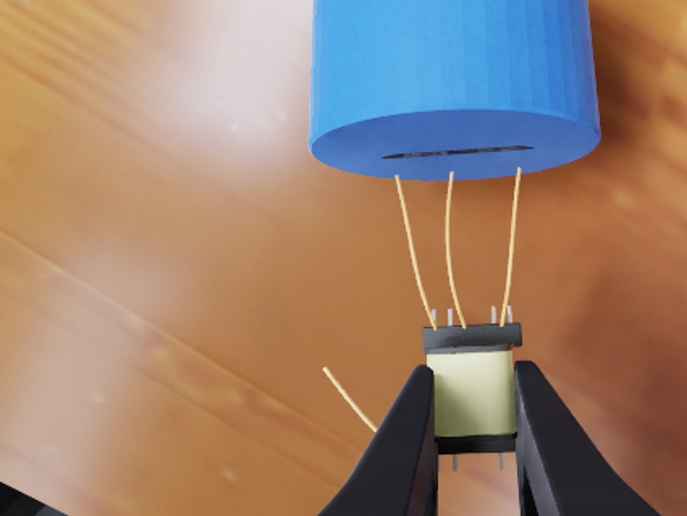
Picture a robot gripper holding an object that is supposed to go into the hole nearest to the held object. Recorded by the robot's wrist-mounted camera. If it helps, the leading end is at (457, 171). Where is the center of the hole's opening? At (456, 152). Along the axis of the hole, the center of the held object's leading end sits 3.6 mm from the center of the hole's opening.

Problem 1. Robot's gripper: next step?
It's lined up and straight, so guide it straight in.

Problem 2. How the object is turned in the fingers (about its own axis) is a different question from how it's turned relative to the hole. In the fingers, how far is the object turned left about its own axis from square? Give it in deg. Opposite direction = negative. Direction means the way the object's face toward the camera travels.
5.7

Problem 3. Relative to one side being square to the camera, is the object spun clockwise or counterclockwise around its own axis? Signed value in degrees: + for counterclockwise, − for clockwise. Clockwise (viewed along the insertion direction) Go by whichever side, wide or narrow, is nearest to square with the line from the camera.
6.1
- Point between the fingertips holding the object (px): (475, 392)
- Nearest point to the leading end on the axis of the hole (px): (456, 171)
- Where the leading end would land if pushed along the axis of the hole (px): (457, 151)
